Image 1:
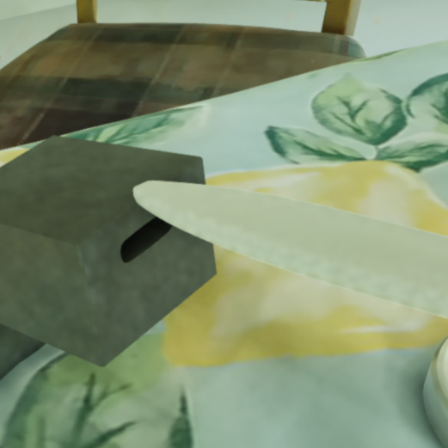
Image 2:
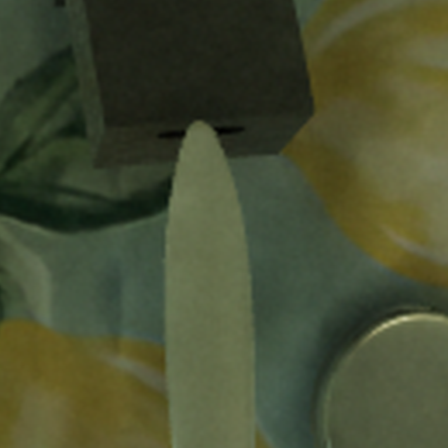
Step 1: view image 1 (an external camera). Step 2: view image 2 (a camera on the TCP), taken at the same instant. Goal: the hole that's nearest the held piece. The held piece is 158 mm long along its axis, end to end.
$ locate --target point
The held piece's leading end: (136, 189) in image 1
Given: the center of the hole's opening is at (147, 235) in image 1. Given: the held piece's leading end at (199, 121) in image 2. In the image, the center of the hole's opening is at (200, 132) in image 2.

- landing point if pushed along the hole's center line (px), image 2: (197, 114)
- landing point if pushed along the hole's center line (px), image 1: (130, 188)
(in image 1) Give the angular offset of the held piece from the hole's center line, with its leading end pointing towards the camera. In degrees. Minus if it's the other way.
-4
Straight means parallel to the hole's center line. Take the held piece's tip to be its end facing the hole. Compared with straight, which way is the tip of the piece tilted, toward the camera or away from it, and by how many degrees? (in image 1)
Away from the camera, 4°
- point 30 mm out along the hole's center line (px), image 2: (229, 327)
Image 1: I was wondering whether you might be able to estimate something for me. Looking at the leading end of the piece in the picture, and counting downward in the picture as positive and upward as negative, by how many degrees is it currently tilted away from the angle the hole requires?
-4°
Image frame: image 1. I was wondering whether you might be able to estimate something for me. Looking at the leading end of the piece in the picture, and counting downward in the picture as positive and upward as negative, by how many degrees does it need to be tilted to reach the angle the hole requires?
+4°
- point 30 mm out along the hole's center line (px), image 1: (331, 281)
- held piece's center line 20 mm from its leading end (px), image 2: (206, 258)
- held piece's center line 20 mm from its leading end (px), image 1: (246, 221)
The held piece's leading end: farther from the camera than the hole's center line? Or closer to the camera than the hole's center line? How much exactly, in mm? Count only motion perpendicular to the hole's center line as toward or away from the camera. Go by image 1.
7.2 mm closer
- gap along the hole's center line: 1.1 mm
